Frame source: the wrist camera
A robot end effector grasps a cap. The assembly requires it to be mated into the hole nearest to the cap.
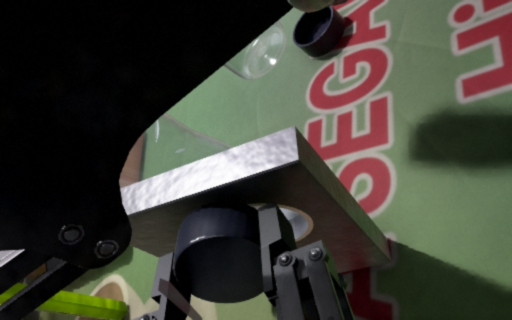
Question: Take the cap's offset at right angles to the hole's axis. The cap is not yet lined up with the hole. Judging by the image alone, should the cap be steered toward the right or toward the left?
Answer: Toward the right
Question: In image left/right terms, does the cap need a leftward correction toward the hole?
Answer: No
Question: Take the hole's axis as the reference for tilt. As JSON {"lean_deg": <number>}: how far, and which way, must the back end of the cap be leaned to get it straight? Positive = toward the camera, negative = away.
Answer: {"lean_deg": -22}
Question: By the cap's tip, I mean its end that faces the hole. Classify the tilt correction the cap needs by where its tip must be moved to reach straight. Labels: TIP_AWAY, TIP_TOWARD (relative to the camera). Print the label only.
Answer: TIP_TOWARD
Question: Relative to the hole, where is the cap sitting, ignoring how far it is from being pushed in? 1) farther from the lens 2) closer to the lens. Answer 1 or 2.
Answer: 2
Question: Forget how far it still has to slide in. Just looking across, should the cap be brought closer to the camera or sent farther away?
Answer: farther away
